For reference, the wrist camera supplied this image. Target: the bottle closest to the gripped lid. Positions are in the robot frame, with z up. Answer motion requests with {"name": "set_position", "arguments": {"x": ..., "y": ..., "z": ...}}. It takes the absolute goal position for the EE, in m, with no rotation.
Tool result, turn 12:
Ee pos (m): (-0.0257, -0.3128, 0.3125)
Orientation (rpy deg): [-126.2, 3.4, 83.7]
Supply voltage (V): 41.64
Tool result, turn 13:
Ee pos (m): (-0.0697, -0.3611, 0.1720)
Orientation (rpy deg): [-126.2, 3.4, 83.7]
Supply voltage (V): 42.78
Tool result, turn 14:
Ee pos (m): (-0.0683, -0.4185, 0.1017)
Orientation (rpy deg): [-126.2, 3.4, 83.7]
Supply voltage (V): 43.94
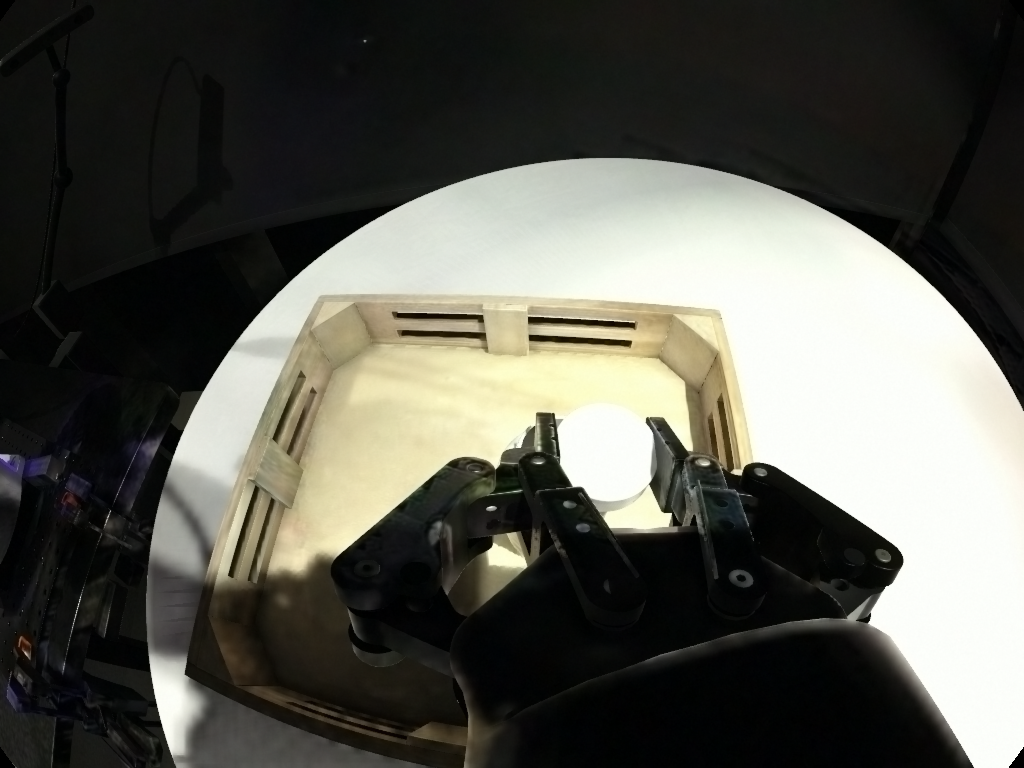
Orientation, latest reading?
[-126.2, 3.4, 83.7]
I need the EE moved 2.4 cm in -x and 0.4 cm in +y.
{"name": "set_position", "arguments": {"x": -0.0923, "y": -0.4145, "z": 0.1017}}
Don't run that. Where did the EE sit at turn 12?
(-0.0257, -0.3128, 0.3125)
